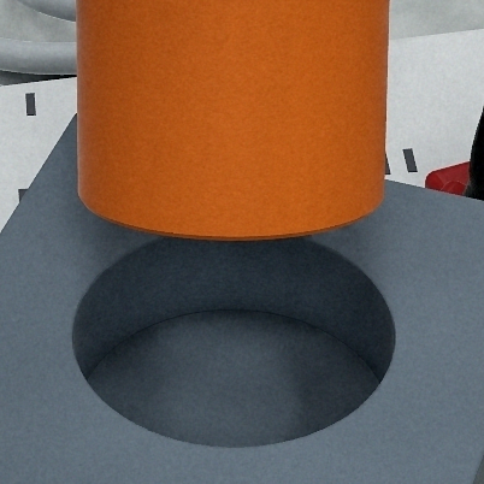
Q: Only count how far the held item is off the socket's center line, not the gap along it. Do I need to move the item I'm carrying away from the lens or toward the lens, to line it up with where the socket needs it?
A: I need to move it toward the lens.
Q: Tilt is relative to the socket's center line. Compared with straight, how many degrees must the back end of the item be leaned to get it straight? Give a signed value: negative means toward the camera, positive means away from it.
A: -23°
